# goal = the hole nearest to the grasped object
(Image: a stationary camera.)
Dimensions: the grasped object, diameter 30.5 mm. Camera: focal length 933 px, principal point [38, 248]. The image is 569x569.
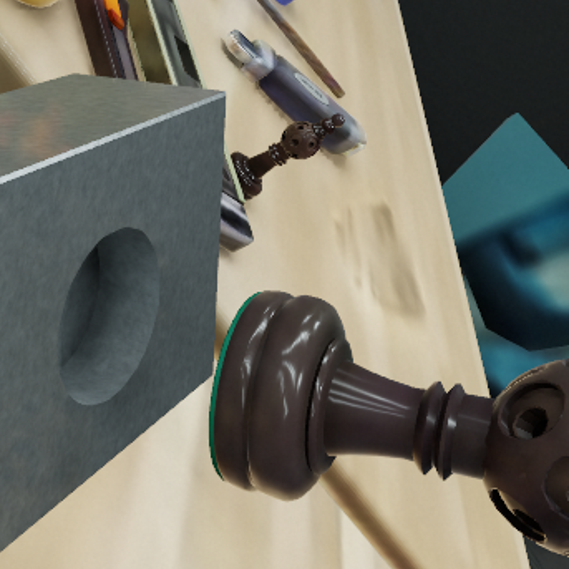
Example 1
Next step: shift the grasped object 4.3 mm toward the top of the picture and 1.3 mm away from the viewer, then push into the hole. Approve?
No. Tilt the grasped object's tail end 5 deg toward the bottom of the picture and 3 deg toward the viewer, pivoting on its leading end. Then make that move, and guide it straight in.
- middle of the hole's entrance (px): [112, 316]
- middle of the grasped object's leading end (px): [245, 385]
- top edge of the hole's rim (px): [138, 229]
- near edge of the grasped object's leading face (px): [212, 376]
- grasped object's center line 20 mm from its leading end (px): [380, 414]
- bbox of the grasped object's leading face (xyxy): [207, 288, 278, 484]
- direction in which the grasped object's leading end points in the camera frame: [-0.84, -0.13, 0.53]
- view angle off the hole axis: 60 deg
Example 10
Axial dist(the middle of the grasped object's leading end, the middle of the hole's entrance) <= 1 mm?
no
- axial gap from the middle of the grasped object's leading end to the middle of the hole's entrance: 26.7 mm
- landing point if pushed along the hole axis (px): [101, 339]
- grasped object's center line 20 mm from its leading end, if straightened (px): [375, 427]
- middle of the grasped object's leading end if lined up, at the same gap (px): [256, 359]
